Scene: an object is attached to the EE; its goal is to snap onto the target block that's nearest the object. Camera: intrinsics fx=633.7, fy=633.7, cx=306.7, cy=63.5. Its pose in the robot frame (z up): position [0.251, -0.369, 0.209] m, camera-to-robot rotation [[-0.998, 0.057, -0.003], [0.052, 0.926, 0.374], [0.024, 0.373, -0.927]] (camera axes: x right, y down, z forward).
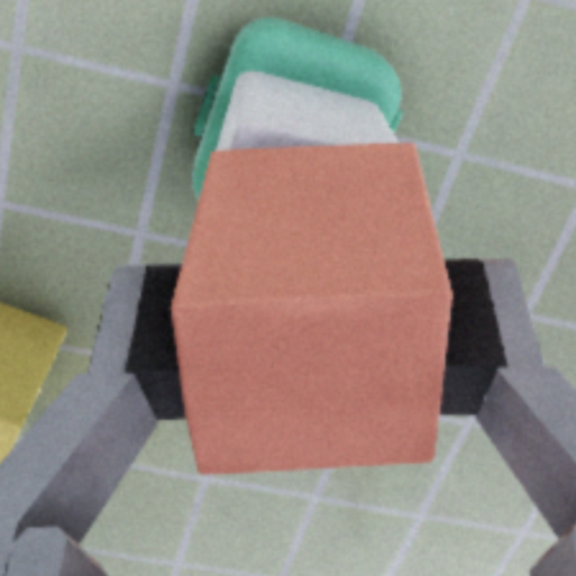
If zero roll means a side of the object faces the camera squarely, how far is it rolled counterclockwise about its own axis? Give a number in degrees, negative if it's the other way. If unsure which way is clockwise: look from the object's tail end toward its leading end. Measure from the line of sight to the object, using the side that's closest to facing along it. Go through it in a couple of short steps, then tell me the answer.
Across its leading end, its midline runs from (220, 227) to (410, 222)
Square to the camera, that would run from (220, 227) to (410, 221)
So it's rolled about 1° clockwise
Answer: -1
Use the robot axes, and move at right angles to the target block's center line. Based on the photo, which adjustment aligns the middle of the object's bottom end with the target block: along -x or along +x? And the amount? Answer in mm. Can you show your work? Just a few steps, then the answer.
Move right ≈ -1.9 mm, along [-1.00, 0.01, 0.00]
Move farther from the camera ≈ 0.0 mm, along [0.01, 1.00, 0.00]
x: -1.9 × -1.0 + 0.0 × 0.01 = 1.9 mm
Answer: +x, 1.9 mm
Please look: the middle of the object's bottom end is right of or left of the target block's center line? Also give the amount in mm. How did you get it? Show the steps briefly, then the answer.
Leading end at (315, 224), target block at (304, 218)
Gap along the axis ≈ 1.9 mm
Pushed straight on, it lands at (315, 218)
Its miss has a component of 10.4 px right
Scale that way ≈ 5.44 px/mm
Offset = 10.4 / 5.44 = 1.9 mm
Answer: Right, 1.9 mm
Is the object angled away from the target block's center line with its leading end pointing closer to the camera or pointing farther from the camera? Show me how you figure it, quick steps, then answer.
If it were straight, the object would be seen about 36° from end-on
It's seen about 42° from end-on
Its tail end leans 42 - 36 = 6° farther from the camera, so its leading end points closer to the camera
Answer: Closer
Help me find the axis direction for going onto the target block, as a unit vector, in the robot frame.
[0.00, 0.00, -1.00]
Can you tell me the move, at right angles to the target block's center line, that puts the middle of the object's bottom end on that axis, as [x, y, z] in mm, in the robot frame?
[1.9, 0.0, 0.0]
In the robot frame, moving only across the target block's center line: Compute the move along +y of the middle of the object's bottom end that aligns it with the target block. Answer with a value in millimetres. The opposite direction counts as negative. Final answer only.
0.0
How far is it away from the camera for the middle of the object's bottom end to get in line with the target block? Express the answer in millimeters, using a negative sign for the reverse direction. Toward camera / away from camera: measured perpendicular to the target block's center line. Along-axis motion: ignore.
0.0
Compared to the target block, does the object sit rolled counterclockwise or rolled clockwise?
Counterclockwise
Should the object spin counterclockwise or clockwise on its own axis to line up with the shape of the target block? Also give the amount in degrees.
Clockwise, 18°
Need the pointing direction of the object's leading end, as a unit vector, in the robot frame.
[-0.02, -0.09, -1.00]
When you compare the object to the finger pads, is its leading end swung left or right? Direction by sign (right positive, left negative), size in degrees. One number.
-1
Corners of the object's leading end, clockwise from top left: (211, 146), (416, 140), (405, 292), (227, 297)
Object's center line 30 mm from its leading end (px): (320, 372)
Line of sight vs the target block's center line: 36°
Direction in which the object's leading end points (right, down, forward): [-0.01, -0.46, 0.89]
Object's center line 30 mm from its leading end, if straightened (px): (323, 358)
